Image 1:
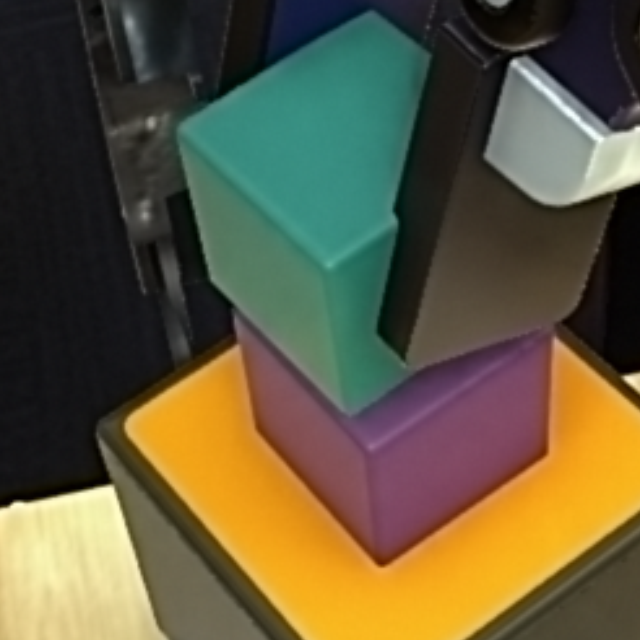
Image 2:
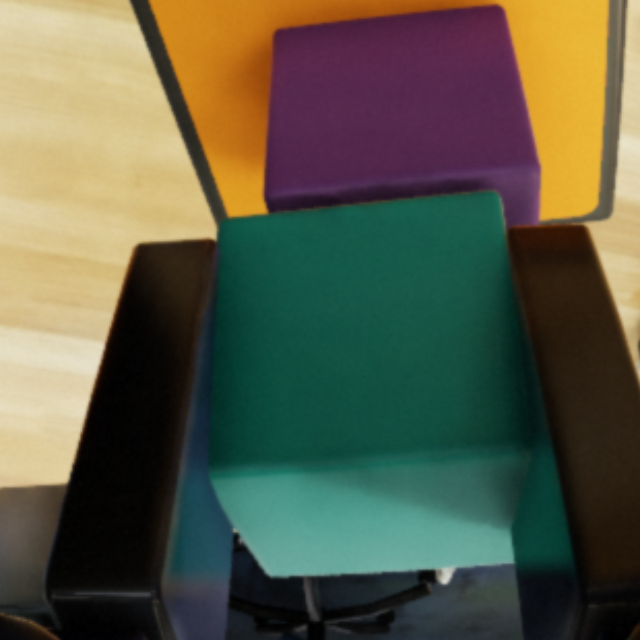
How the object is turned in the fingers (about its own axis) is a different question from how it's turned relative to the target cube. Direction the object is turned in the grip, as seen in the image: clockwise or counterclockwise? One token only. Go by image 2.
counterclockwise

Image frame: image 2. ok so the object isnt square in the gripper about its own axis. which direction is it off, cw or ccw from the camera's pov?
ccw

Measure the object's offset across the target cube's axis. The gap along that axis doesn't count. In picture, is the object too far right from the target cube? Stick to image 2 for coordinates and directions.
No

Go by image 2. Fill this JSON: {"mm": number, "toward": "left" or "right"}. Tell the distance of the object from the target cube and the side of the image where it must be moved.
{"mm": 3.8, "toward": "right"}
